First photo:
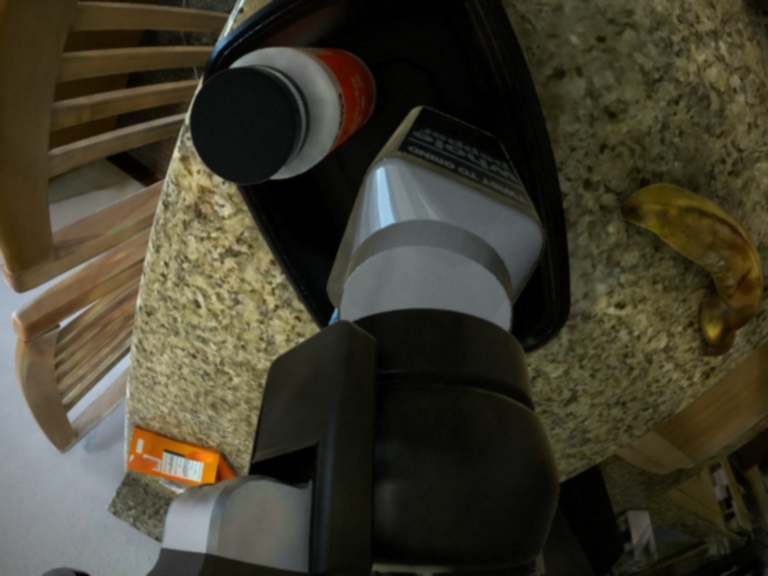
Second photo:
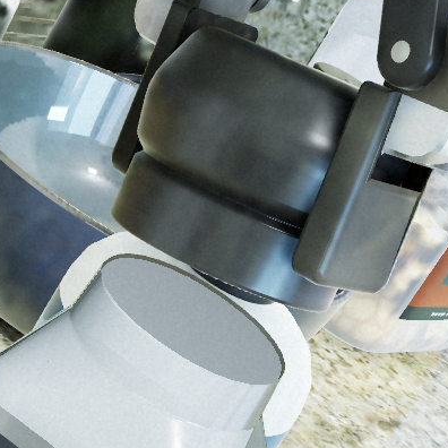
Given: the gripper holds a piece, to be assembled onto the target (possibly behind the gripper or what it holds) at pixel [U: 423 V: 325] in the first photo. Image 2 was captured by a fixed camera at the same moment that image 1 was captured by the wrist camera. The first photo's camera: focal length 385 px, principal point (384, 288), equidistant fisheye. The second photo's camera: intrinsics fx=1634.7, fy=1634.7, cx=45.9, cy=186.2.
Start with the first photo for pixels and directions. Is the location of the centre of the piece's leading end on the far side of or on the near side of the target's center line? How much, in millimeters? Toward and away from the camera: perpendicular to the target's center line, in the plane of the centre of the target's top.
far side, 6.0 mm

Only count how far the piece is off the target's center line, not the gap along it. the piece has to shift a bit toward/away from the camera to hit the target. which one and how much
toward, 6.0 mm

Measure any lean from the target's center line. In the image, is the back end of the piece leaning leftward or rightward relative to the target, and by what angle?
Rightward, 6°

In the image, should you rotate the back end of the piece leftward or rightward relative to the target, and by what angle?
Leftward, 6°

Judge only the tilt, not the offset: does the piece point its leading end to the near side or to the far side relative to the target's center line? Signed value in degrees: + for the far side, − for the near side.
-13

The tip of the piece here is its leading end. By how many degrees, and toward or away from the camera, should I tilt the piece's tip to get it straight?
13 degrees, away from the camera.

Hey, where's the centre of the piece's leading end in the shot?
(420, 374)

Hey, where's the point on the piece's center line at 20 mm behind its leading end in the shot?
(419, 458)

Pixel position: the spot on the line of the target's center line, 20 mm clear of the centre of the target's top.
(414, 388)

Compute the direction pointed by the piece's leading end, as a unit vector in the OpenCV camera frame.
[0.06, -0.72, 0.69]

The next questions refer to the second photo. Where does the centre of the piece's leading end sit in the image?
(217, 261)

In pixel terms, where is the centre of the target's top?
(194, 316)

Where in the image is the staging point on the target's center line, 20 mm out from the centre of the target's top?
(245, 234)

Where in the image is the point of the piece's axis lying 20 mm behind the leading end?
(258, 170)

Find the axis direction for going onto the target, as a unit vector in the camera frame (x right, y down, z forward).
[-0.47, 0.81, 0.35]

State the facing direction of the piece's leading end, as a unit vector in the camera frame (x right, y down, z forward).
[-0.39, 0.91, 0.14]

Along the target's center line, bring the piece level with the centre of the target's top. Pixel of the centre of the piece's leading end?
(191, 302)

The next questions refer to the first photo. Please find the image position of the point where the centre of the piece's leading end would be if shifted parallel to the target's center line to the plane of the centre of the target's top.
(424, 344)
